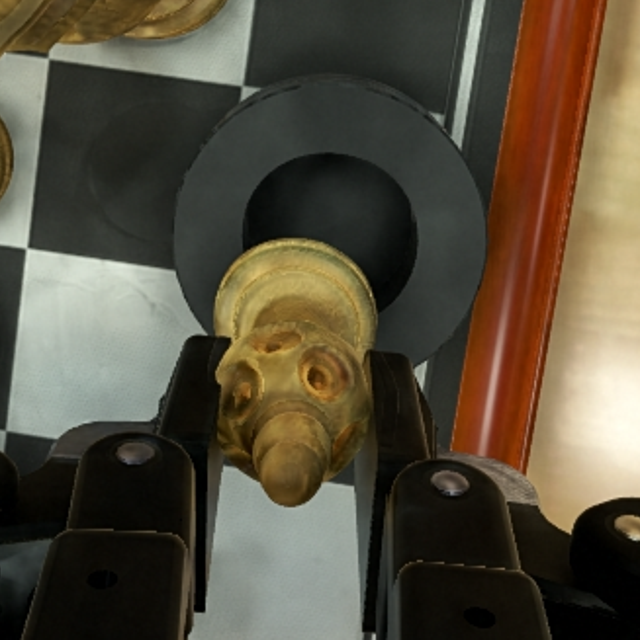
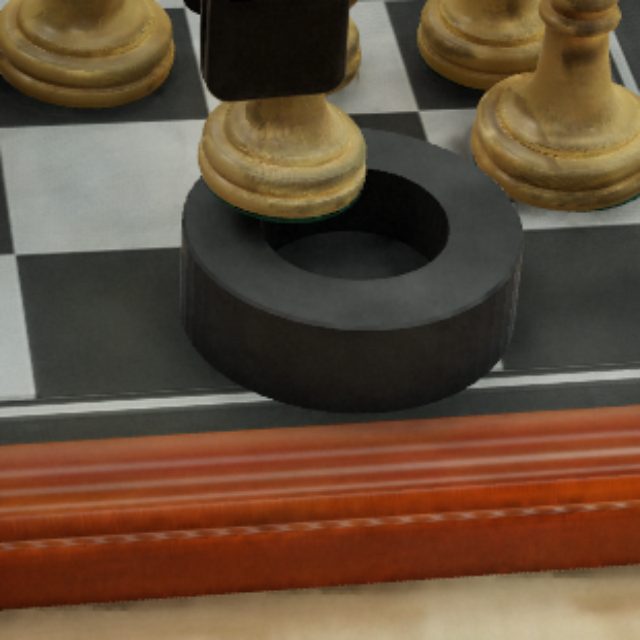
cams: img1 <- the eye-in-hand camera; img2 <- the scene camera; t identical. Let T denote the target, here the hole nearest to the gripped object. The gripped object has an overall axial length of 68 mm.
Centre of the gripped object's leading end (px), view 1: [294, 314]
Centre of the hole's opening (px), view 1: [328, 240]
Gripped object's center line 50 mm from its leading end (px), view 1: [291, 423]
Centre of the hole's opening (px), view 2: [353, 222]
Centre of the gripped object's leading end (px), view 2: [281, 172]
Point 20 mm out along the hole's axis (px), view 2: [361, 125]
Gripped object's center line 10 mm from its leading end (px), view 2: [286, 123]
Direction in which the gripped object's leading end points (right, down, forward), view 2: [-0.15, 0.77, 0.62]
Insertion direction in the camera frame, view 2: [-0.10, 0.77, 0.63]
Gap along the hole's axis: 8.0 mm
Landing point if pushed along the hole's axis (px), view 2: [278, 210]
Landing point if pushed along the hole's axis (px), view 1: [296, 300]
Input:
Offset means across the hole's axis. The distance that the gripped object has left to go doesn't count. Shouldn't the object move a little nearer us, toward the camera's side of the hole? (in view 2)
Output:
Yes
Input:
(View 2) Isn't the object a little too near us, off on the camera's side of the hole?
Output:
No
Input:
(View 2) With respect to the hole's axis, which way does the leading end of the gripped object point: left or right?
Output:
Left
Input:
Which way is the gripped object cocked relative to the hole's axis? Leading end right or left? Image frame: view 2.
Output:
Left
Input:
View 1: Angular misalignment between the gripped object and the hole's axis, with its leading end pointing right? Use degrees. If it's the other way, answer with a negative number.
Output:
-1
